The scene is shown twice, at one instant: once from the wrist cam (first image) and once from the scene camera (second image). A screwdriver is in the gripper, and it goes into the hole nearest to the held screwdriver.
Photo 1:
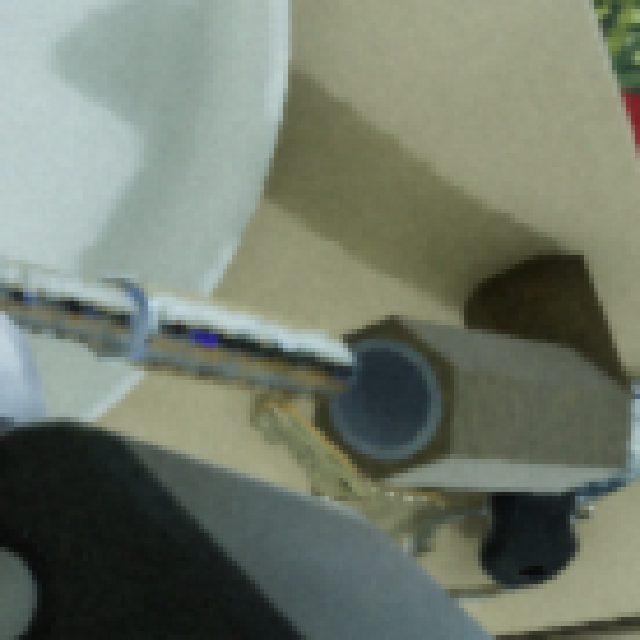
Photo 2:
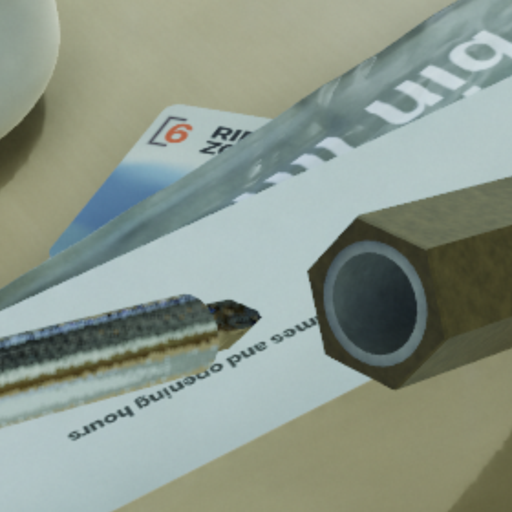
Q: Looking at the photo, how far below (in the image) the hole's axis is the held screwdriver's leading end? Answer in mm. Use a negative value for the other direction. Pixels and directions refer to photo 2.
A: -2.6
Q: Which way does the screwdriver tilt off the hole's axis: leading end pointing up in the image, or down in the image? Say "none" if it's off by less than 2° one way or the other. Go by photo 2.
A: none
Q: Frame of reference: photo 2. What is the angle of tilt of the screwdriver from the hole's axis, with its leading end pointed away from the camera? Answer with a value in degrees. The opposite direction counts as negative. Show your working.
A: If it were straight, the screwdriver would be seen about 42° from end-on
It's seen about 45° from end-on
Its tail end leans 45 - 42 = 3° away from the camera, so its leading end points towards the camera
Final answer: -3
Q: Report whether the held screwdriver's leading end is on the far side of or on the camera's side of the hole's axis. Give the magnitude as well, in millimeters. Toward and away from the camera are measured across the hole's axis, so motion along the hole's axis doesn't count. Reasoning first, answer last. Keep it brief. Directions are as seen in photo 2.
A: Photo 2: leading end at (258, 316), hole at (374, 303)
Photo 1: leading end at (354, 374), hole at (382, 398)
Let g be the gap along the axis, d the offset away from photo 2's camera, and s the offset downward in photo 2
s ≈ -2.6 mm
In photo 2 it looks 13.6 mm out along the axis: 0.62 g + 0.78 d + 0.01 s = 13.6
In photo 1 it looks 3.3 mm out along the axis: 0.44 g - 0.43 d + 0.79 s = 3.3
Solving: g = 16.5 mm, d = 4.4 mm
Final answer: far side, 4.4 mm
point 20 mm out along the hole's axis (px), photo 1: (307, 389)
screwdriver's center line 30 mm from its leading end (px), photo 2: (70, 364)
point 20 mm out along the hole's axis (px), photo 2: (271, 335)
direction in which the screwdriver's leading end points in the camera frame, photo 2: [0.72, -0.19, 0.67]
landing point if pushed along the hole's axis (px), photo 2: (342, 291)
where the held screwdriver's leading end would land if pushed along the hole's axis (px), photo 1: (415, 382)
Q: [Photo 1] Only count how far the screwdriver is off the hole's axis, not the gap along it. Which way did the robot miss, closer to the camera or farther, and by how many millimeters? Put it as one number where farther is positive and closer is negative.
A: -4.4 mm
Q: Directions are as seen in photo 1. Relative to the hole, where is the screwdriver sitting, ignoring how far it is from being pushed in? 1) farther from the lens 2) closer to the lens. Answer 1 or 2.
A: 2
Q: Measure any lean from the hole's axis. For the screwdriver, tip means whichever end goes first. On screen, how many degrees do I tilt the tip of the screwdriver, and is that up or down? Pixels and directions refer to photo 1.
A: 2°, up
